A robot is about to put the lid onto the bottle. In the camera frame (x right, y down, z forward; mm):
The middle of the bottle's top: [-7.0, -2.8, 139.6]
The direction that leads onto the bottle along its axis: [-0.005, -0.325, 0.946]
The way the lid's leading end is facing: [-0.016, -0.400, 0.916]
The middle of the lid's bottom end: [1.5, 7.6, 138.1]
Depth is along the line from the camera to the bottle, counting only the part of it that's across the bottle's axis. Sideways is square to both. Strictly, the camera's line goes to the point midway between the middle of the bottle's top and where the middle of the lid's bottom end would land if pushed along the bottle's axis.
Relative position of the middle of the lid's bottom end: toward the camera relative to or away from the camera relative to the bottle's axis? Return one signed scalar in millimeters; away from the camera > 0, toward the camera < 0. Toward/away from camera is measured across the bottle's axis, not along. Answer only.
9.0

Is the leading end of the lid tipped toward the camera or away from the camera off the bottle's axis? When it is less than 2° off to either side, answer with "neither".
Toward

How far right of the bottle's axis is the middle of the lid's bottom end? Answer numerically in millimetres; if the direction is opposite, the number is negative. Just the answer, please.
8.8

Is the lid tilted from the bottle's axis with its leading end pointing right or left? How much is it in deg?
1° left
